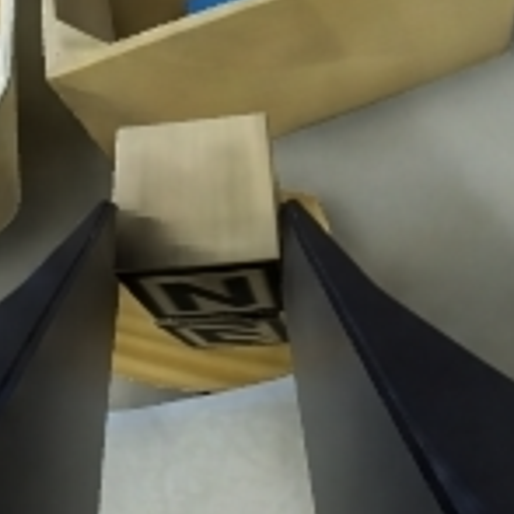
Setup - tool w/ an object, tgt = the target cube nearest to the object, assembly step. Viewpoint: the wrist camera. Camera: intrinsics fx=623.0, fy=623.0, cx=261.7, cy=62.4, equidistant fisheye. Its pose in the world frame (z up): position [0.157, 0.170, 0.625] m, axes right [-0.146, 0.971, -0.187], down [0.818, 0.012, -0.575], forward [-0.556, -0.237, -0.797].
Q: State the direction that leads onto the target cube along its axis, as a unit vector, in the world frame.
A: [0.00, 0.00, -1.00]

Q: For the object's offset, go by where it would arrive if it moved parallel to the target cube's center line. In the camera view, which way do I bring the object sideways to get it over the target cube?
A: To the left

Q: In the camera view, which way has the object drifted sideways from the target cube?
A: To the right

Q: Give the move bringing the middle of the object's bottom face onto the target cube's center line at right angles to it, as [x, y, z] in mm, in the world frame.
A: [0.2, -2.9, 0.0]

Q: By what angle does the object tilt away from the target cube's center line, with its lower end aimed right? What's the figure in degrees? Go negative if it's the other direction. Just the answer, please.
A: -5

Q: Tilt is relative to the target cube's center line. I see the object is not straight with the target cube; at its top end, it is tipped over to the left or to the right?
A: It is tipped to the right.

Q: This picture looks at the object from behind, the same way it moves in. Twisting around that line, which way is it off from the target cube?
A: Counterclockwise.

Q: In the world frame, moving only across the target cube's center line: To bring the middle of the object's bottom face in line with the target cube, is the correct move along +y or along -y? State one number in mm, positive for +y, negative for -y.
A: -3

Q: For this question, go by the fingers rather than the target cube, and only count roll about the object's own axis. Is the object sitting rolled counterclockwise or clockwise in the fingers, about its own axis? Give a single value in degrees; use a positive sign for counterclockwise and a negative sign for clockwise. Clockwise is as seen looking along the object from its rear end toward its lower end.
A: 1

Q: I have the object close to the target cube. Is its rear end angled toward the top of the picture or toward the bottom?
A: Top

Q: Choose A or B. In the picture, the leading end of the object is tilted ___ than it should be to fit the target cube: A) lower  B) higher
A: A
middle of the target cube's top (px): (213, 260)
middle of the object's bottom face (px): (220, 253)
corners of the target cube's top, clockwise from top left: (155, 207), (274, 195), (280, 317), (150, 324)
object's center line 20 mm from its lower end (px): (204, 214)
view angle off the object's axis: 24°
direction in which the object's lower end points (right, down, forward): [0.09, 0.63, 0.77]
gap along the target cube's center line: 5 mm
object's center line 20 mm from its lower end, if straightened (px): (194, 220)
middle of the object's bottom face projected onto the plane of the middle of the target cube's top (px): (225, 260)
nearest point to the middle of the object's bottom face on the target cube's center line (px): (207, 253)
